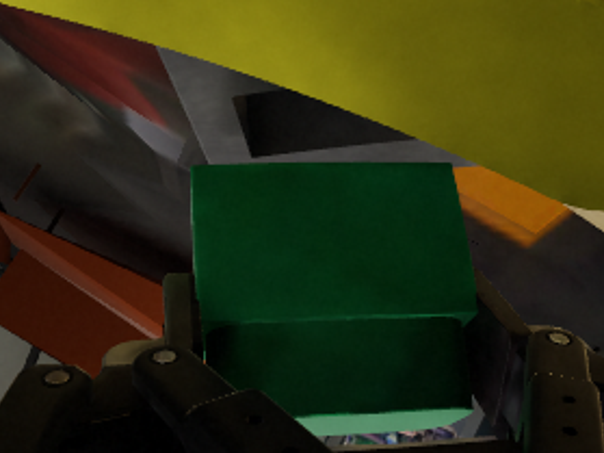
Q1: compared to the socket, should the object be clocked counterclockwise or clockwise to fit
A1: counterclockwise

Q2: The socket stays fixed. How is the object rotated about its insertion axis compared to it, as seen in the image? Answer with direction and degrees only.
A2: clockwise 13 degrees

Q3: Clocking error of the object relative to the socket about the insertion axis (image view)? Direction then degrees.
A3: CW 13 deg

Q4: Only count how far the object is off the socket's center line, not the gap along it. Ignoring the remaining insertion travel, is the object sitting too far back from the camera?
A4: No.

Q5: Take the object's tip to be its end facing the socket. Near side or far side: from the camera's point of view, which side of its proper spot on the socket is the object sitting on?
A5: Near side

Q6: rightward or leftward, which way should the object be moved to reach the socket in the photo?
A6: rightward

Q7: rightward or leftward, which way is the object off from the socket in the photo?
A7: leftward
